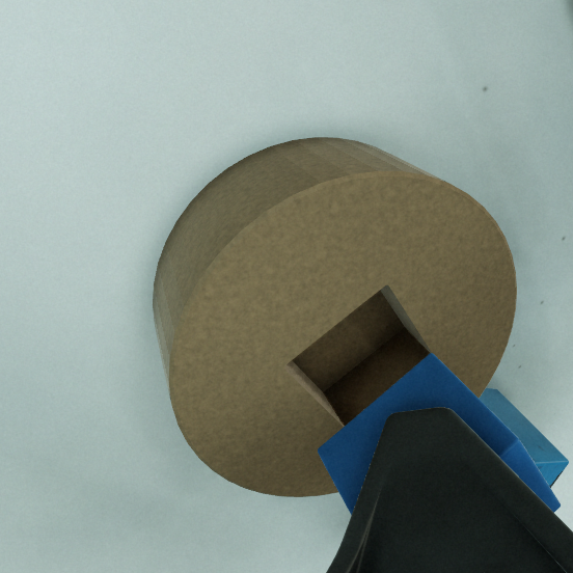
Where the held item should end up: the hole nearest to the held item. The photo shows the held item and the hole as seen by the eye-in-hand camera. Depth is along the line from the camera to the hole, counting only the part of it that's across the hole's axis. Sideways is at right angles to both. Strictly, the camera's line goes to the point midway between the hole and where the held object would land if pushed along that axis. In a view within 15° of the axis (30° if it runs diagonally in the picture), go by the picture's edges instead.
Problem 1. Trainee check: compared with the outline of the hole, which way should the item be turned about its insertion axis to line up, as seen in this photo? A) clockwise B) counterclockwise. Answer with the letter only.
A

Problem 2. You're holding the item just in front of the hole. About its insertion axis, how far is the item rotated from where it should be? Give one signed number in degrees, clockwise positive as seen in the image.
-2°

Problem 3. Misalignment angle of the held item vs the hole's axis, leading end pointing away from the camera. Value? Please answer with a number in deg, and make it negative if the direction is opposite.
5

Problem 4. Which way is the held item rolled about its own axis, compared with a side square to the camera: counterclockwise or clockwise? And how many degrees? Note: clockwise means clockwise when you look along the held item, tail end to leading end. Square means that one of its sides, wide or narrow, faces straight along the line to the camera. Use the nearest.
counterclockwise, 5 deg
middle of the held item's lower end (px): (407, 436)
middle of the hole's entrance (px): (365, 362)
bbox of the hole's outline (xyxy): [283, 283, 435, 429]
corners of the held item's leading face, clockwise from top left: (314, 449), (430, 350), (485, 425), (388, 506)
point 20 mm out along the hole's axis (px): (404, 412)
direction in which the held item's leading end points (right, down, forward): [-0.41, -0.47, 0.78]
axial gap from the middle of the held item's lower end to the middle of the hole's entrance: 2.65 cm
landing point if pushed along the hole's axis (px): (355, 367)
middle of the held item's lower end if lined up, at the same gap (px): (419, 431)
